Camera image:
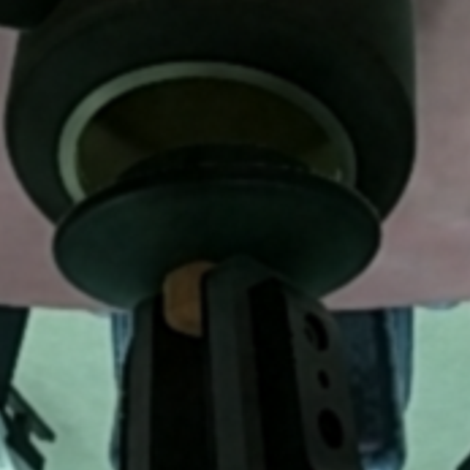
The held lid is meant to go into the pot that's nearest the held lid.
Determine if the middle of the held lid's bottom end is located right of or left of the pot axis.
right

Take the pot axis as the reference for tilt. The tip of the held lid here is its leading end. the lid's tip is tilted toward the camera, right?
yes

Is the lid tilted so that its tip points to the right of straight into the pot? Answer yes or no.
no

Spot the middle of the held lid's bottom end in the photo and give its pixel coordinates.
(214, 203)

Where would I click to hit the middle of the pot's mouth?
(205, 180)

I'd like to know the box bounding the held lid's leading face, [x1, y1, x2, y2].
[106, 140, 322, 251]

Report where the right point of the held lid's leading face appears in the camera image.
(320, 201)

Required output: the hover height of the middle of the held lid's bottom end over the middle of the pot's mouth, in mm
6 mm

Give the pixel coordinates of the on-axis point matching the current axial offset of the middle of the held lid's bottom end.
(203, 203)

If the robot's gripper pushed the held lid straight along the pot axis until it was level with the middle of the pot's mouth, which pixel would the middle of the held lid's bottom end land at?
(216, 180)
